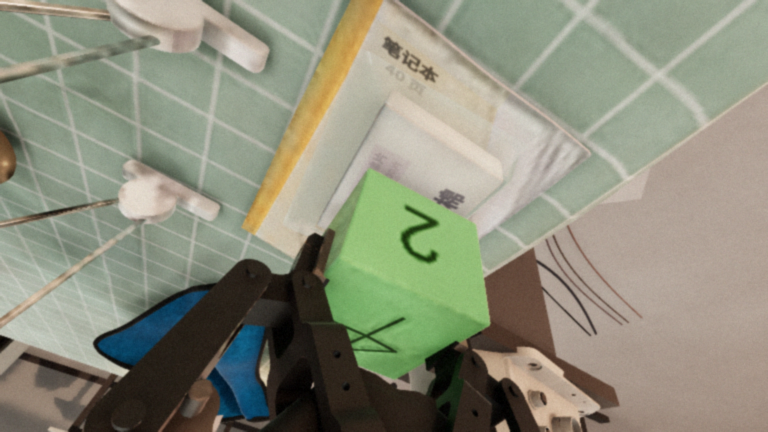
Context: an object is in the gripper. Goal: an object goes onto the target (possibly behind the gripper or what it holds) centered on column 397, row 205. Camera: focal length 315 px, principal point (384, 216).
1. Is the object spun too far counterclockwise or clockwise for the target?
Clockwise
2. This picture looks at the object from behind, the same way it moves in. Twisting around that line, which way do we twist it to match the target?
Counterclockwise.
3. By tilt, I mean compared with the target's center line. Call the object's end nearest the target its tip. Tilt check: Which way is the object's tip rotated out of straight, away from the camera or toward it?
The tip is rotated 5° away from the camera.
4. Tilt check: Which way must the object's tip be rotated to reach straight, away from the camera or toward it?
The tip must be rotated 5° toward the camera.
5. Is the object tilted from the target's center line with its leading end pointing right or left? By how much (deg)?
2 degrees left
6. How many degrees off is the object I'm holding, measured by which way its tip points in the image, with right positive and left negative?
-2°
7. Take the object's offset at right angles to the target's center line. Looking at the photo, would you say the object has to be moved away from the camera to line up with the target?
No
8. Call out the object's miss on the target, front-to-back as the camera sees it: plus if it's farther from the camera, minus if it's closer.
+11.8 mm
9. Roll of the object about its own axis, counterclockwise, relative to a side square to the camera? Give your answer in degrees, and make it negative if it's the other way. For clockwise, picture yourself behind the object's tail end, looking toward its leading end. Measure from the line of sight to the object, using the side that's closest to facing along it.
-25
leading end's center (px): (390, 235)
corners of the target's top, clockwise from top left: (381, 93), (517, 175), (406, 274), (308, 227)
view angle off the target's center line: 42 degrees
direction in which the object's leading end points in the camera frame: [0.13, -0.63, 0.77]
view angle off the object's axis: 43 degrees
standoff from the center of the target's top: 13.9 mm
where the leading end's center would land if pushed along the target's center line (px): (393, 219)
